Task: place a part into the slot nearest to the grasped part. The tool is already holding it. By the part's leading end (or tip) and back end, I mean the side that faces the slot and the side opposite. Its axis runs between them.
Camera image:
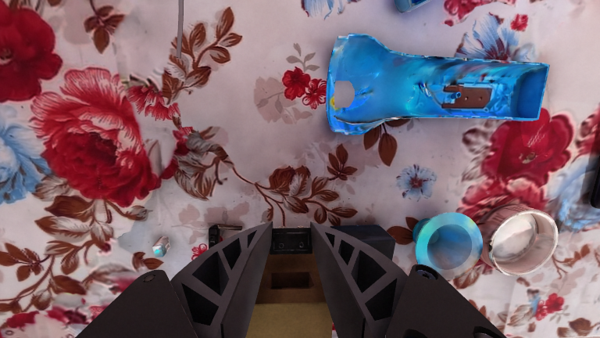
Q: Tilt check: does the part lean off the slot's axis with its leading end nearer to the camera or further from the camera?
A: nearer
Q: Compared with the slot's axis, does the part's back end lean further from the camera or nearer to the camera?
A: further
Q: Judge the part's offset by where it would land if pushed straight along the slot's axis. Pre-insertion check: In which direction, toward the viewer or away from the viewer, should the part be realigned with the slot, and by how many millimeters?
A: Toward the viewer, 11.3 mm
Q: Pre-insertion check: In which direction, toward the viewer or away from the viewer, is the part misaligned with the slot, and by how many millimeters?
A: Away from the viewer, 11.3 mm
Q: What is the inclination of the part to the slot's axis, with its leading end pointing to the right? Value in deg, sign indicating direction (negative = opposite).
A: 0.4
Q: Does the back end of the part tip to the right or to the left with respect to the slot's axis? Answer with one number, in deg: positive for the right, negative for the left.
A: -0.4
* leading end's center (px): [291, 252]
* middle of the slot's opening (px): [290, 279]
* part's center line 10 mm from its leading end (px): [291, 235]
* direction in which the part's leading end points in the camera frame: [0.01, 0.99, -0.11]
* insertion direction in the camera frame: [-0.01, 0.98, 0.18]
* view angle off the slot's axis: 48.7°
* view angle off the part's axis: 72.2°
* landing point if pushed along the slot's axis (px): [291, 266]
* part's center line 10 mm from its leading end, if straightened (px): [291, 237]
